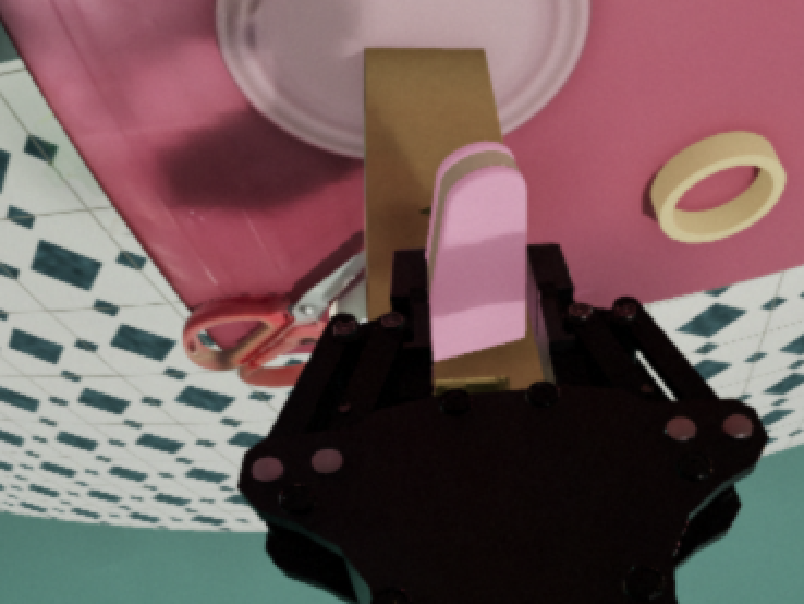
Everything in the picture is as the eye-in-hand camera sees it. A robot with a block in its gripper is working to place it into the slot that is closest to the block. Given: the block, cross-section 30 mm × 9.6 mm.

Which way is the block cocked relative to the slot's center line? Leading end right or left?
Right
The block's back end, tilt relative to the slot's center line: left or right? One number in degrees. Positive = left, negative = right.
3
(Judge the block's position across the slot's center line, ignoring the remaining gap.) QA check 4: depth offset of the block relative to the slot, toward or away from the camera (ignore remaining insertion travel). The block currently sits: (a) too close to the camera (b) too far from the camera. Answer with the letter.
b
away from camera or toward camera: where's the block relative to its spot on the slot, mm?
away from camera, 14.6 mm
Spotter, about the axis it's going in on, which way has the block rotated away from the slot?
Counterclockwise
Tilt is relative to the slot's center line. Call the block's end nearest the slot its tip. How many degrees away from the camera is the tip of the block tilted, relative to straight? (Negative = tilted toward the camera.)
3°
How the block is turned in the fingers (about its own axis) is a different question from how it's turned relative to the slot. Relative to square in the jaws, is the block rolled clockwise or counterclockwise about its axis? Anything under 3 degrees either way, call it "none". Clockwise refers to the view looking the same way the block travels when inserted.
Counterclockwise
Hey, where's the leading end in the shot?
(469, 337)
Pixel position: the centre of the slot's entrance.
(455, 397)
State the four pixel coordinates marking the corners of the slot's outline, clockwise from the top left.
(396, 380), (508, 375), (514, 412), (398, 418)
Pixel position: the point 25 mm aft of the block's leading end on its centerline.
(473, 295)
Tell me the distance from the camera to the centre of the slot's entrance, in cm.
21.5 cm
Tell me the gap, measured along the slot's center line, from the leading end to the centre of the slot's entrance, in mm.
10.5
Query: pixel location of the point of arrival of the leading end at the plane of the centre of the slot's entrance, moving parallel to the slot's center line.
(465, 354)
